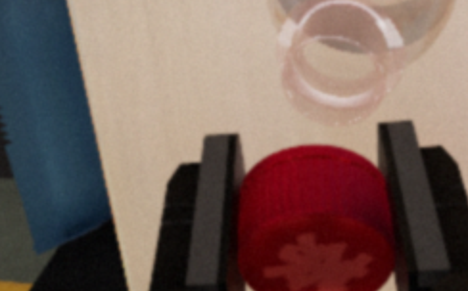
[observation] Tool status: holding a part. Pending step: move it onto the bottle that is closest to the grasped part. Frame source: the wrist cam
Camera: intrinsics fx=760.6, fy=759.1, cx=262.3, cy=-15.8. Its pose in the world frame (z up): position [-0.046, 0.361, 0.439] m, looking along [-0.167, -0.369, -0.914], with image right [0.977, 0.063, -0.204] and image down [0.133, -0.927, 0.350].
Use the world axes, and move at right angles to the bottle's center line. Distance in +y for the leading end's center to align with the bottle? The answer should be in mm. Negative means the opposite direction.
7.1

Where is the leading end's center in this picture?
(313, 196)

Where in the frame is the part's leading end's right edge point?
(385, 203)

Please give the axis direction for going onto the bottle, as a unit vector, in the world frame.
[0.00, 0.00, -1.00]

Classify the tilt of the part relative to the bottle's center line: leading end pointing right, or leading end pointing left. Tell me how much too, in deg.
left, 13.5°

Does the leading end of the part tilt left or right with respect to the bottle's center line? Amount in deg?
left, 13.5°

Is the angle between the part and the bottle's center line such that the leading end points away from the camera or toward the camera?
toward

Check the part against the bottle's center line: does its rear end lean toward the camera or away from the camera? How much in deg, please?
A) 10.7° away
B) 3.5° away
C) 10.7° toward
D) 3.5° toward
A

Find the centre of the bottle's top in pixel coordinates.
(332, 81)

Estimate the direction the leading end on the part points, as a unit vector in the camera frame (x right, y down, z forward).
[0.00, -0.55, 0.83]

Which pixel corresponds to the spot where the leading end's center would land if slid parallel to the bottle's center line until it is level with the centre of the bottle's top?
(334, 108)

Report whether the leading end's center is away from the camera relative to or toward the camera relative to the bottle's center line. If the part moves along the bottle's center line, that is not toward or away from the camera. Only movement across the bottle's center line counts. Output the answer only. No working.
away

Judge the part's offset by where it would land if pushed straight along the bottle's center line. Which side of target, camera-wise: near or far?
Far.

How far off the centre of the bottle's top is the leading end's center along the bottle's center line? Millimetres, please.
35.0 mm

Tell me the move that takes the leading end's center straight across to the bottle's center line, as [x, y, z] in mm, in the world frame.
[-1.1, 7.1, 0.0]

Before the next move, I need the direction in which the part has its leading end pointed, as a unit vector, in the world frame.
[-0.21, 0.21, -0.96]

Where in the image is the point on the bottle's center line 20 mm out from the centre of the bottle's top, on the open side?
(321, 125)

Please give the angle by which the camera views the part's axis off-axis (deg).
49.4°
